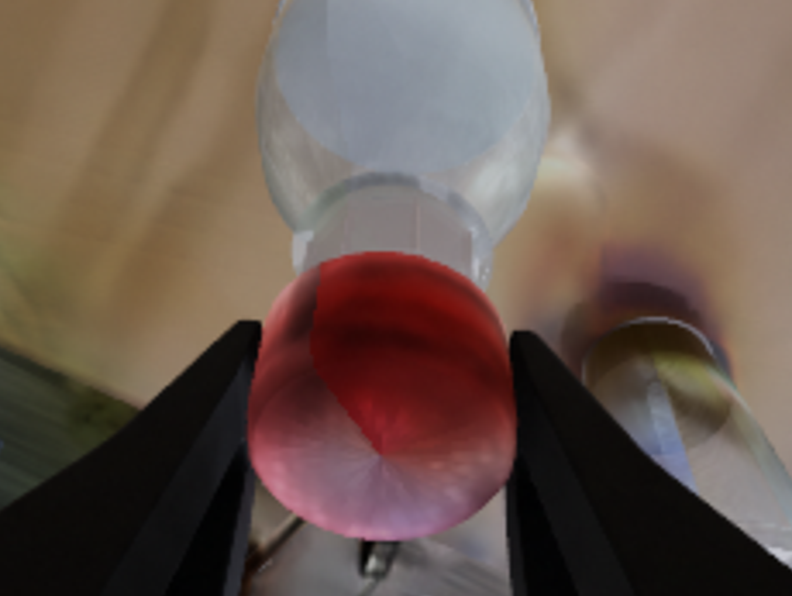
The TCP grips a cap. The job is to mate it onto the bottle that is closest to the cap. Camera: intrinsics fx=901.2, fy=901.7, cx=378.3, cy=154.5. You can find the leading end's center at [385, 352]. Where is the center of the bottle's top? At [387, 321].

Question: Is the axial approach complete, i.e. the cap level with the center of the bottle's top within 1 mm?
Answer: no
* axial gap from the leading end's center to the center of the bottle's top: 12 mm
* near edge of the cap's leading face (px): [390, 250]
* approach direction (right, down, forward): [0.05, -0.50, 0.86]

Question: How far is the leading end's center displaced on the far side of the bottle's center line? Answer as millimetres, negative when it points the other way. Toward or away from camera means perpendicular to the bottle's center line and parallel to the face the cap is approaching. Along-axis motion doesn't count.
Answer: -5

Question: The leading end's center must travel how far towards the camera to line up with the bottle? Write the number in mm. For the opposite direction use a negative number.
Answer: -5
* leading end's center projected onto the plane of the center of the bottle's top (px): [388, 295]
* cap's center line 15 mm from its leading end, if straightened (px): [380, 441]

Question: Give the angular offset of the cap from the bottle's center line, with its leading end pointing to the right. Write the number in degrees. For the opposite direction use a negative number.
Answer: -1
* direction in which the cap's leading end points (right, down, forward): [0.03, -0.50, 0.87]

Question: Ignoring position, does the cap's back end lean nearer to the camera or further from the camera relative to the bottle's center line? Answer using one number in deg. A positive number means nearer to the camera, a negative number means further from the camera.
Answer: 0
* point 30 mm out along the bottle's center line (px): [378, 492]
